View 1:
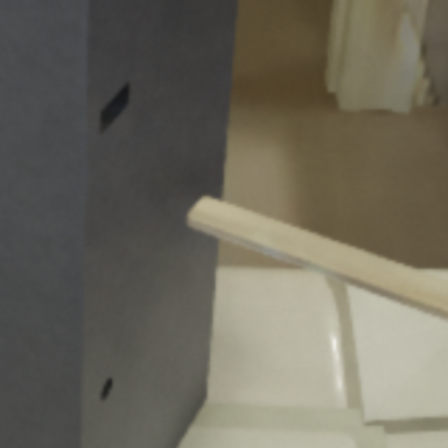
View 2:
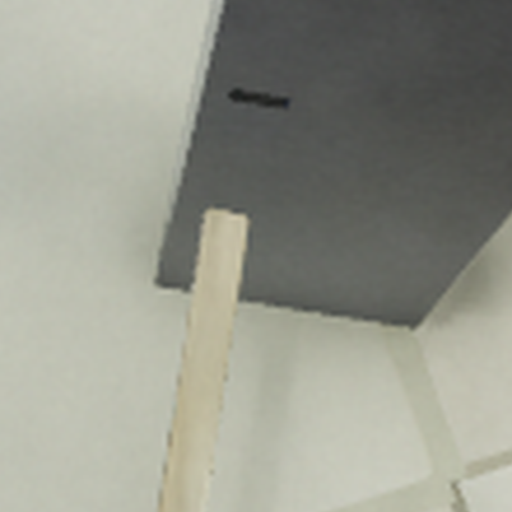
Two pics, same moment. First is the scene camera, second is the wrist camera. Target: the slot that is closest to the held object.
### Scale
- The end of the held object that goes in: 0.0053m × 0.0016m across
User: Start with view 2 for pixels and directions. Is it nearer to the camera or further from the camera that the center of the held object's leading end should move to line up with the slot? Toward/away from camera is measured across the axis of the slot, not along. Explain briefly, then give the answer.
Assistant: View 2: leading end at [227, 213], slot at [259, 99]
View 1: leading end at [194, 209], slot at [114, 108]
Let g be the gap along the axis, d the offset away from view 2's camera, and s the offset to the right in view 2
s ≈ -1.7 mm
In view 2 it looks 13.5 mm out along the axis: 0.92 g + 0.4 d = 13.5
In view 1 it looks 7.7 mm across the axis (down is positive): 0.73 d - 0.68 s = 7.7
Solving: g = 10.8 mm, d = 9.0 mm
=> nearer
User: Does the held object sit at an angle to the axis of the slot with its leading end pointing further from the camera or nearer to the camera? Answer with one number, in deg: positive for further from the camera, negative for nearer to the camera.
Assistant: -1
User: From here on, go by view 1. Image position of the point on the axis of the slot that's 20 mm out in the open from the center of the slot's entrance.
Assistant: [282, 165]
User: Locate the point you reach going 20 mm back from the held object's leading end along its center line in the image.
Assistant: [367, 276]
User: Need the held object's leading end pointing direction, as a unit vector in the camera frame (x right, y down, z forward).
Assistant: [-0.87, -0.25, 0.41]
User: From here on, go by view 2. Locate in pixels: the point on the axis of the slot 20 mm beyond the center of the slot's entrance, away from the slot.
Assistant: [234, 267]
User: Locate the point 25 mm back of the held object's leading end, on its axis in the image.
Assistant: [192, 424]
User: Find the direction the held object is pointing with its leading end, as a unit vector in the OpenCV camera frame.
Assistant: [0.15, -0.89, 0.43]
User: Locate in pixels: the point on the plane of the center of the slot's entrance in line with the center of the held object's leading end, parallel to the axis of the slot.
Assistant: [240, 127]
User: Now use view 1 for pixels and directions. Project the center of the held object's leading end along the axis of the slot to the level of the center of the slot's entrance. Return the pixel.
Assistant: [108, 178]
